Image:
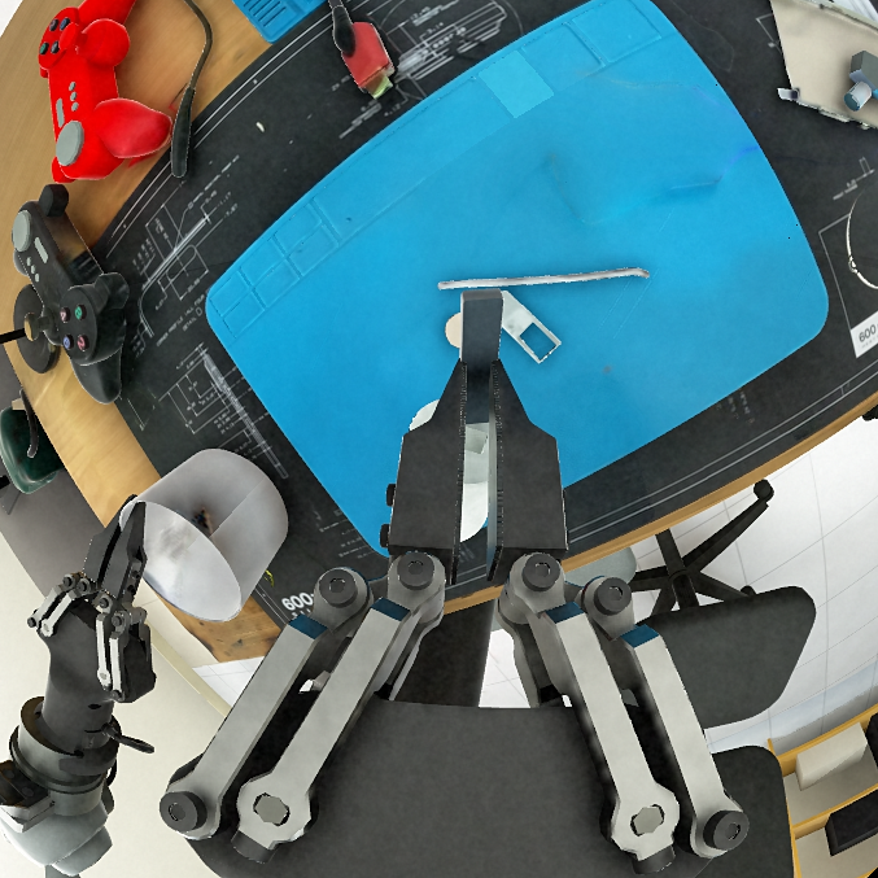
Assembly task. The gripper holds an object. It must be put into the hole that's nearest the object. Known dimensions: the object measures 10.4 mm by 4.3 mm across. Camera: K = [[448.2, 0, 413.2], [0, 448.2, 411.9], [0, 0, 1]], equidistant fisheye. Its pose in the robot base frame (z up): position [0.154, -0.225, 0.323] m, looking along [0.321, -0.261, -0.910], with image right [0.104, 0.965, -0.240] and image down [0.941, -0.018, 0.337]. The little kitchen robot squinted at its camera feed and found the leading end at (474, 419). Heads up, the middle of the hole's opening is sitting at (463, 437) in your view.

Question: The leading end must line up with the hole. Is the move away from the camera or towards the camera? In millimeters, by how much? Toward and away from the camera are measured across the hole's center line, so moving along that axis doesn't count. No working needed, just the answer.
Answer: towards, 3.6 mm

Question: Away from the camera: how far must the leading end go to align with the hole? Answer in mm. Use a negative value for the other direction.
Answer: -3.6

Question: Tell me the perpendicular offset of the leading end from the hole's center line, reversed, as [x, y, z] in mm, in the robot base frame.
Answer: [1.1, -2.3, 3.2]

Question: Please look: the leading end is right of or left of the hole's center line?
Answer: right

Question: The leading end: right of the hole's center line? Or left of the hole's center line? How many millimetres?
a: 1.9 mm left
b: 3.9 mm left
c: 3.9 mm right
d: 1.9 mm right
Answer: d

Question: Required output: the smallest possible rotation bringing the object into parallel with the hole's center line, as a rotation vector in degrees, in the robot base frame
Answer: [-4, -2, -6]

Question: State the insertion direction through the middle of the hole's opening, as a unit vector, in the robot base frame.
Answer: [0.83, -0.28, -0.48]

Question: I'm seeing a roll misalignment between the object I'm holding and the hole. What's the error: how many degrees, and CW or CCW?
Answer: 21° CCW

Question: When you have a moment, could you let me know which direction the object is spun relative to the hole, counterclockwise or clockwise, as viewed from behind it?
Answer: Counterclockwise

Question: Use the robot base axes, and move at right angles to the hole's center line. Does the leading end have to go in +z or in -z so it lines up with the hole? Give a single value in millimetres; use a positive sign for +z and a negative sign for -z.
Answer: 3.2

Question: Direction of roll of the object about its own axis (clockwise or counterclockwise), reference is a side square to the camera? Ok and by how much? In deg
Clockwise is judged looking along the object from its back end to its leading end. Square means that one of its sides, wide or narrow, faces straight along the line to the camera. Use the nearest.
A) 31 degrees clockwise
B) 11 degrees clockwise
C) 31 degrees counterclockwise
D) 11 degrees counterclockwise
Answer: D

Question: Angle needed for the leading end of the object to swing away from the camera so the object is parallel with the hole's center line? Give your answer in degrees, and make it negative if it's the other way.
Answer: -3

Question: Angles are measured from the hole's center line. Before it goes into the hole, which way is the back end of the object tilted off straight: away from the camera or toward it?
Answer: The back end is tilted 3° toward the camera.

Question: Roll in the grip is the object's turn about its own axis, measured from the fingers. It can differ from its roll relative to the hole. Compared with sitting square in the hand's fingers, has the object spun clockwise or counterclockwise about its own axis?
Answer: counterclockwise

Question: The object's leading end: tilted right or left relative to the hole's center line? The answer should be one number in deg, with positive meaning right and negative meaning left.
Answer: 7

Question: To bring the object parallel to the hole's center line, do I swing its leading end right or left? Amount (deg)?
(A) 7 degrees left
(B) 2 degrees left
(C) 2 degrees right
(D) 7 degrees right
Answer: A
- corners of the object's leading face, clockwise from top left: (457, 415), (489, 412), (491, 423), (458, 425)
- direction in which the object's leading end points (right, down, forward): [0.06, 0.61, 0.79]
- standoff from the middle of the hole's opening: 6.0 mm
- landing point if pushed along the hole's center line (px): (471, 430)
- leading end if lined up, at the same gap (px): (466, 426)
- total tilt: 7 degrees
